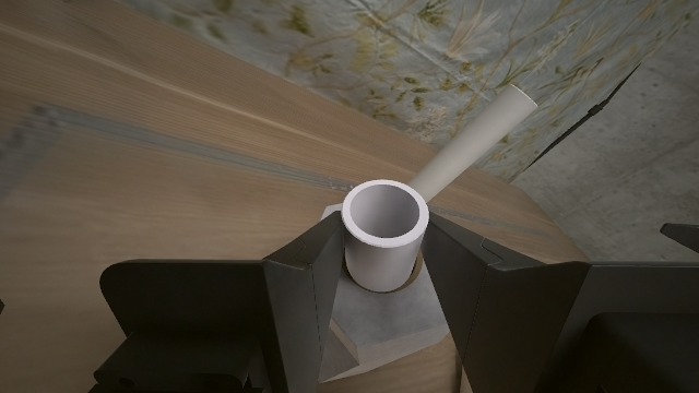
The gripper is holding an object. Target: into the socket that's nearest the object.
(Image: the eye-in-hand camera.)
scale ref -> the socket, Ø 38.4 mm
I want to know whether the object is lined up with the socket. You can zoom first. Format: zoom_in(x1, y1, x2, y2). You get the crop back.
zoom_in(270, 140, 470, 340)
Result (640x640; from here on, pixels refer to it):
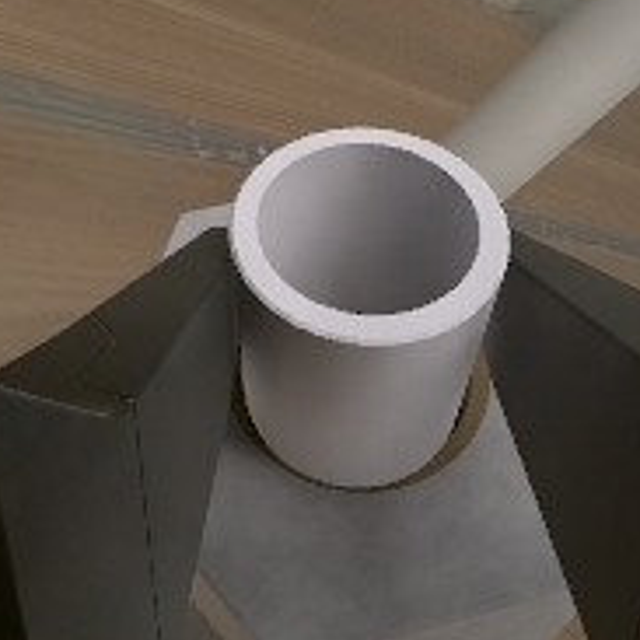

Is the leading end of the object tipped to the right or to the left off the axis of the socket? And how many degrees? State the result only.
1.2° left

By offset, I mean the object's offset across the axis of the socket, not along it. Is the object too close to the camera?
Yes.

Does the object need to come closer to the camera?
No.
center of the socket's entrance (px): (354, 359)
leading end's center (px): (350, 383)
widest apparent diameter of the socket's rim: 234 px
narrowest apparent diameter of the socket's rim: 206 px
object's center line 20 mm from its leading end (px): (357, 314)
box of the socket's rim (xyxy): [240, 266, 473, 474]
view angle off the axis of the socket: 29.4°
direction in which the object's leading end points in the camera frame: [0.04, 0.67, 0.74]
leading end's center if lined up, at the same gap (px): (355, 351)
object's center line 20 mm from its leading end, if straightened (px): (354, 314)
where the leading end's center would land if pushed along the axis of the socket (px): (349, 390)
